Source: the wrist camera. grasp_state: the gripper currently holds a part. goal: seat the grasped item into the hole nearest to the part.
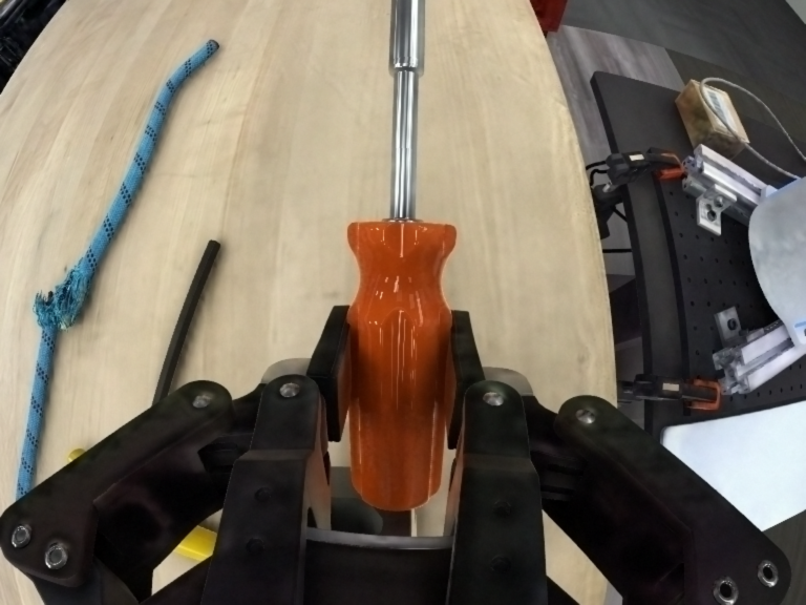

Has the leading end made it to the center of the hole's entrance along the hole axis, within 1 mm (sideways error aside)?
No

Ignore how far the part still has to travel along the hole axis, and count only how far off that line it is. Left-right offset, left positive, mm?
-21.2 mm

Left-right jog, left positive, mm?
21.2 mm

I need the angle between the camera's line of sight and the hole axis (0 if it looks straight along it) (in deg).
48 deg

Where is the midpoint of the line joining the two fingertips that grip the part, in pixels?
(400, 335)

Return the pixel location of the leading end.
(396, 488)

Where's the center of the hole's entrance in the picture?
(336, 524)

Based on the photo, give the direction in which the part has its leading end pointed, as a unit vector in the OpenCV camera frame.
[-0.02, 0.98, 0.19]

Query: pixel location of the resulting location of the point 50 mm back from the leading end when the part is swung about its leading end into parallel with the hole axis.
(386, 348)

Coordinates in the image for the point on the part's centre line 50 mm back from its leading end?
(399, 349)

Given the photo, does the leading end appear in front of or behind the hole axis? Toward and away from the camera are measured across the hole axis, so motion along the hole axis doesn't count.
Behind

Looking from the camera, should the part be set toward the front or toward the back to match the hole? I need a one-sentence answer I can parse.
It should be set toward the front.

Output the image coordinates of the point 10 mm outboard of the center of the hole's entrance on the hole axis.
(331, 501)

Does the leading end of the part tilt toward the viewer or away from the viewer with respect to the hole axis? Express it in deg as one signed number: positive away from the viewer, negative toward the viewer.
2

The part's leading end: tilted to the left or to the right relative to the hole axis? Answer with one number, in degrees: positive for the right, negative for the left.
-4

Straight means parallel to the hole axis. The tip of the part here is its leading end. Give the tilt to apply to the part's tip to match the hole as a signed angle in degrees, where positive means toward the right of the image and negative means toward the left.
+4°

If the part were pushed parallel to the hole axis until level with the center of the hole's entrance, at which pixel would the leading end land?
(397, 503)
